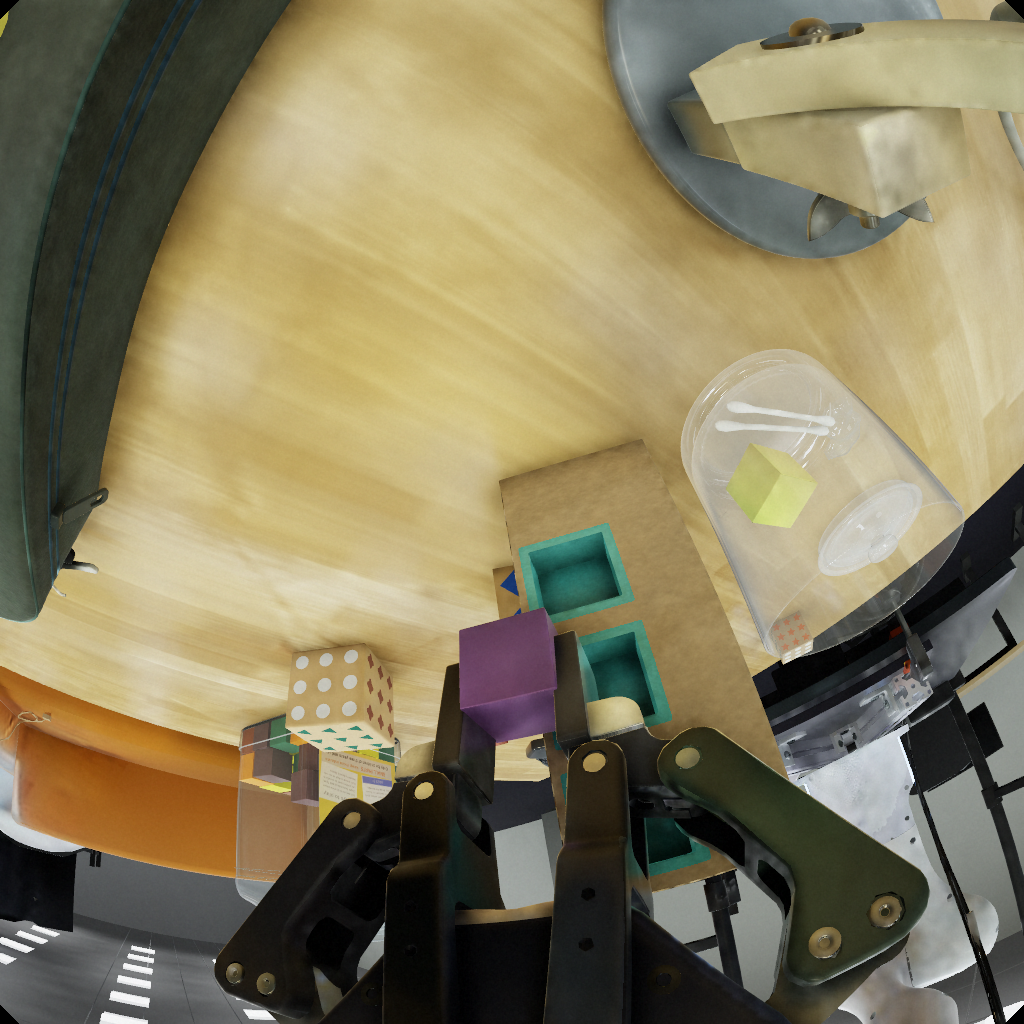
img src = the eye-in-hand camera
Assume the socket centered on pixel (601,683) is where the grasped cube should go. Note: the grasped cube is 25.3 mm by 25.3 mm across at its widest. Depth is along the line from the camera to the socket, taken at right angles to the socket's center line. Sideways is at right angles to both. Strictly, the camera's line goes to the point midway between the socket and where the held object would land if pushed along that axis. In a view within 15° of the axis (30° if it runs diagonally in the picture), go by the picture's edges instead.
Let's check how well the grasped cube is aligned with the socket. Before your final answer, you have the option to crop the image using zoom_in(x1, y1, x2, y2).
zoom_in(430, 480, 790, 840)
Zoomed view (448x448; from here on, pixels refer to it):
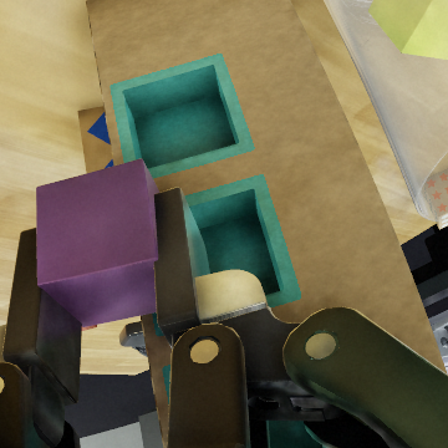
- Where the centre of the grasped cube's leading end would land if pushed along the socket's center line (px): [131, 275]
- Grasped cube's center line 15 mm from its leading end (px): [107, 242]
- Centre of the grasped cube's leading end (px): [128, 270]

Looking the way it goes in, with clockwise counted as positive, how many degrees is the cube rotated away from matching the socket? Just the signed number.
+2

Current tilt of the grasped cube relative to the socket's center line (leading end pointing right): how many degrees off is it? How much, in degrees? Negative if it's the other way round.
+2
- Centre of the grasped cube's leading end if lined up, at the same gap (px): [211, 248]
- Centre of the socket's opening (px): [213, 253]
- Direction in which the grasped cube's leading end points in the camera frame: [0.34, 0.70, 0.63]

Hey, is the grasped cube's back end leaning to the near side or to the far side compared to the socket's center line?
Far side

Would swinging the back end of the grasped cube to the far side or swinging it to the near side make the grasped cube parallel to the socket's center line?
Near side
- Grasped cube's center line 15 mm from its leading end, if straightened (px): [112, 248]
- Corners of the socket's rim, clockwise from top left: [147, 217], [254, 188], [284, 289], [167, 320]
